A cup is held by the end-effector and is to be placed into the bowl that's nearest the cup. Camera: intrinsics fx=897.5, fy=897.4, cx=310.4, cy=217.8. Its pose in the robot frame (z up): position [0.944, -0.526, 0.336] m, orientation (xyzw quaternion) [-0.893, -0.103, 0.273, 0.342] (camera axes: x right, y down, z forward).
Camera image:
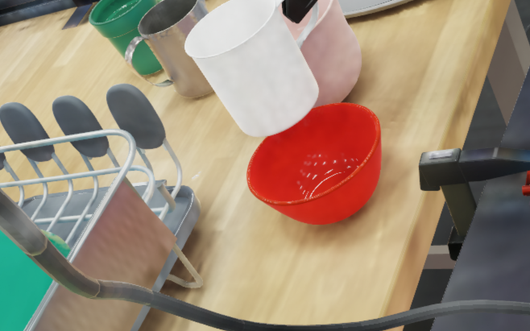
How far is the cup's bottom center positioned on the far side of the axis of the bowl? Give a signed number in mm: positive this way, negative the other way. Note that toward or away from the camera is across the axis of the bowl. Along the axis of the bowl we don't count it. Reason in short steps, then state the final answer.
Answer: Bottom at (280, 108), bowl at (312, 151)
Gap along the axis ≈ 27.4 mm
Pushed straight in, it lands at (295, 134)
Its miss has a component of 22.6 px further from the camera
Scale that way ≈ 0.73 px/mm
Offset = 22.6 / 0.73 = 31.0 mm
=> 31.0
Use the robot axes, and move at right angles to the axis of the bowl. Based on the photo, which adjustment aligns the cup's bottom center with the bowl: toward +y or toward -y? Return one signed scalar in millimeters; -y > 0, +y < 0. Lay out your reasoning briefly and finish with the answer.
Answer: Move to the right ≈ 4.6 mm, along [0.74, 0.68, 0.00]
Move further from the camera ≈ -31.1 mm, along [-0.68, 0.74, 0.00]
y: 4.6 × 0.68 + -31.1 × 0.74 = -19.9 mm
=> 19.9
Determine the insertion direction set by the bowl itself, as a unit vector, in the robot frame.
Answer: [0.00, 0.00, -1.00]
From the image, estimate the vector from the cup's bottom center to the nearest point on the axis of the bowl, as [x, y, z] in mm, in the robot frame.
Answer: [24.4, -19.7, 0.0]
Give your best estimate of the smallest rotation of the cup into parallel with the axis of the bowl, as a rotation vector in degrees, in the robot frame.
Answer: [0, 1, 0]
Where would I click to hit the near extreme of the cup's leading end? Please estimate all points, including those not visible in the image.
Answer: (291, 128)
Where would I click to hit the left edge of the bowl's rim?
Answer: (252, 186)
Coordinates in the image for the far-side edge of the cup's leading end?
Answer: (269, 90)
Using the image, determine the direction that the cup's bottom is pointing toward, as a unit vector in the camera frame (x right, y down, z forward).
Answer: [0.43, 0.67, 0.60]
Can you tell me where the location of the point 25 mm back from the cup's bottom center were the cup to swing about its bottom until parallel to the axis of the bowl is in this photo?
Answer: (265, 83)
